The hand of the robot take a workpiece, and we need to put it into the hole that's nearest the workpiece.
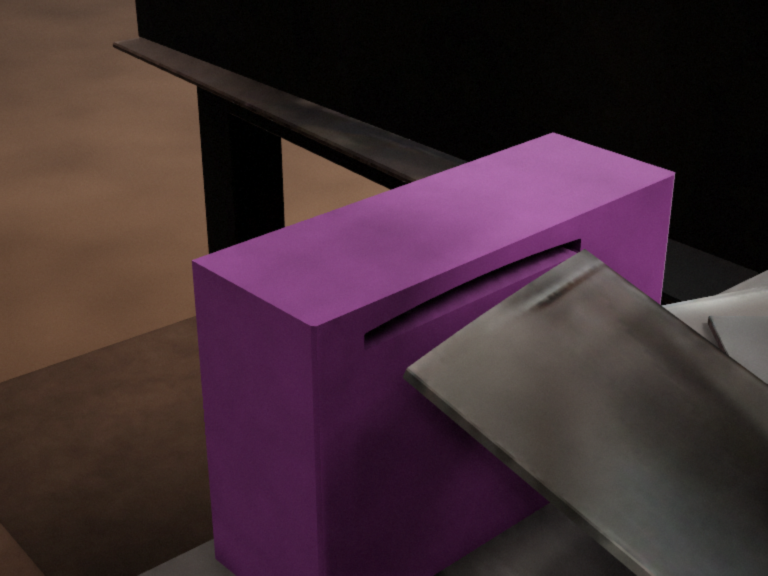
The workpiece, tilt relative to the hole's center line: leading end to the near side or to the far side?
near side
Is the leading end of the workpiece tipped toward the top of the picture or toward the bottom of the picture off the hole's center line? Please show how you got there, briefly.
Leading end at (502, 306)
50 mm back along its center line: (714, 472)
If it were straight, that would be at (723, 408)
The difference has a component of 64.8 px toward the bottom of the picture
At about 5.78 px/mm, that's 64.8 / 5.78 = 11.2 mm
Its back end leans asin(11.2 / 50) = 13° that way, so its leading end points toward the top of the picture
Final answer: up
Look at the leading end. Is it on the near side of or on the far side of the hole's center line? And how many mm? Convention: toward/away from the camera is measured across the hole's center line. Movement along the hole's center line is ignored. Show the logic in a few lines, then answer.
Leading end at (502, 306), hole at (480, 286)
Gap along the axis ≈ 7.0 mm
Pushed straight in, it lands at (476, 293)
Its miss has a component of 1.4 px to the near side
Scale that way ≈ 3.08 px/mm
Offset = 1.4 / 3.08 = 0.5 mm
Final answer: 0.5 mm to the near side
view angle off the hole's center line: 53°
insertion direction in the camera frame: [-0.68, -0.33, 0.66]
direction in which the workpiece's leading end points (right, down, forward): [-0.73, -0.59, 0.35]
